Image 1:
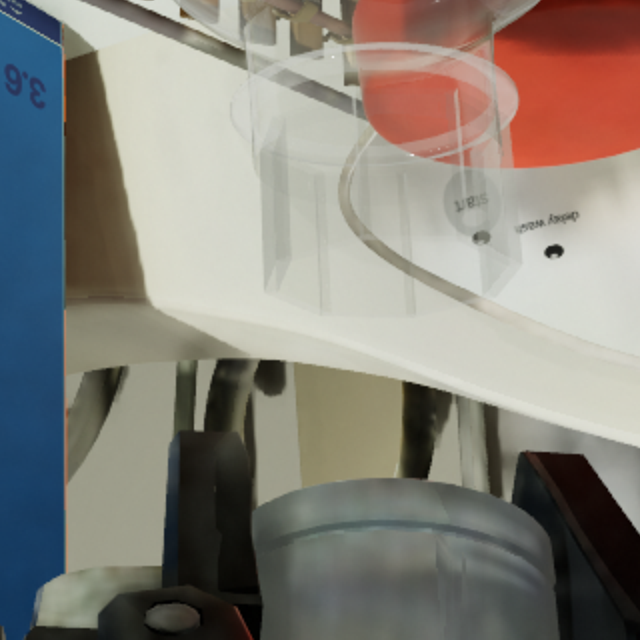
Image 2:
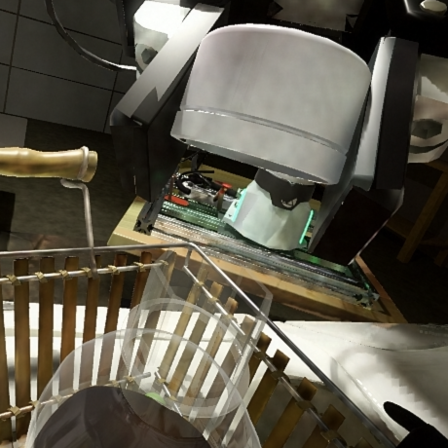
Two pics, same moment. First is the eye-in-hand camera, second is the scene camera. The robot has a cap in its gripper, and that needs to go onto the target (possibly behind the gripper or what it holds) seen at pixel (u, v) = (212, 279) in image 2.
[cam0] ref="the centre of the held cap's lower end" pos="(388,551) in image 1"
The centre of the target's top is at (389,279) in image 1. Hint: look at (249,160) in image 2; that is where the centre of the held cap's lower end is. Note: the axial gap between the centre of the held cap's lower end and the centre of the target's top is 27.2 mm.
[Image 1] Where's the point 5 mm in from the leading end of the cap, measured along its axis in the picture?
(390,599)
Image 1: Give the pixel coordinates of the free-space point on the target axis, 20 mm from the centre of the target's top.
(401,472)
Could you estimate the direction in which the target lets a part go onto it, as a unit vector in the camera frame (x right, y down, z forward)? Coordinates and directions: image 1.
[0.00, -0.93, 0.38]
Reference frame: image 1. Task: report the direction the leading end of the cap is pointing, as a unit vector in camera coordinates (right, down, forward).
[0.06, -0.80, 0.60]
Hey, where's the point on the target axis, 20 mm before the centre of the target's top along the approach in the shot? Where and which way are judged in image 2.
(244,194)
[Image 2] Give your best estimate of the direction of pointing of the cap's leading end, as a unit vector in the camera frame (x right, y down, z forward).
[-0.30, 0.95, 0.04]
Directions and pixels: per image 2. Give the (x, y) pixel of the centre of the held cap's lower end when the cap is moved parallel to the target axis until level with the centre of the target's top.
(204,283)
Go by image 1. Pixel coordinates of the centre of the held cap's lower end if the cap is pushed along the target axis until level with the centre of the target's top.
(372,288)
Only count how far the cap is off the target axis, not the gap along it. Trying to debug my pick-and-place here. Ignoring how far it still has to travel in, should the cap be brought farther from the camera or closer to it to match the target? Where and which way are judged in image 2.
Farther
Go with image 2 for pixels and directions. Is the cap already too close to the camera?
Yes
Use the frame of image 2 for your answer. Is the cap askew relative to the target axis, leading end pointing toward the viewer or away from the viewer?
Toward
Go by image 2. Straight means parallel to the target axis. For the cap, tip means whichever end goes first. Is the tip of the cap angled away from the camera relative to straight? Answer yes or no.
no
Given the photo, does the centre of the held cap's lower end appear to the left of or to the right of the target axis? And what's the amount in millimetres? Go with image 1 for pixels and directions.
Left, 1.7 mm
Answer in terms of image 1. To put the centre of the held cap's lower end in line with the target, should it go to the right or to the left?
Right
